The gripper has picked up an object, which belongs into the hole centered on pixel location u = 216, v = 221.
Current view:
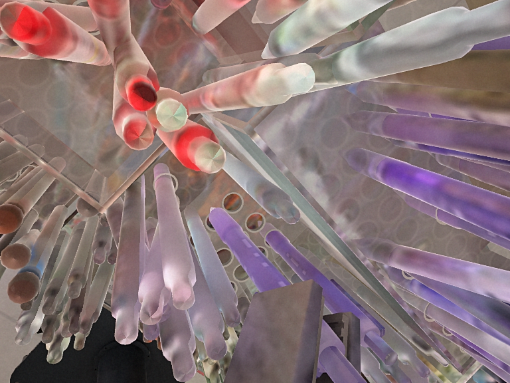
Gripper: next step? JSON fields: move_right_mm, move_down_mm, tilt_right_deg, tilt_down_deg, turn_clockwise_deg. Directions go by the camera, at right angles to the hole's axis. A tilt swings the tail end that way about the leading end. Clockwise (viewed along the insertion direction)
{"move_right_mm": 3.0, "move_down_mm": 9.2, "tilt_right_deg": -1, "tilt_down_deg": 2, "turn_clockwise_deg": 0}
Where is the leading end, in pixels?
(211, 208)
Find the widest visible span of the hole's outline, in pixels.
19
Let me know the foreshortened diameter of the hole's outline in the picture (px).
17
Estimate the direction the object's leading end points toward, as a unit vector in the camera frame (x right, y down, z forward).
[-0.34, -0.24, 0.91]
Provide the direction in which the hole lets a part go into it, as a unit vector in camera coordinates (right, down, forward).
[-0.32, -0.28, 0.90]
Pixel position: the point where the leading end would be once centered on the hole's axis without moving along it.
(216, 222)
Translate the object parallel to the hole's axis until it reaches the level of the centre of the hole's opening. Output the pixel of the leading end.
(210, 207)
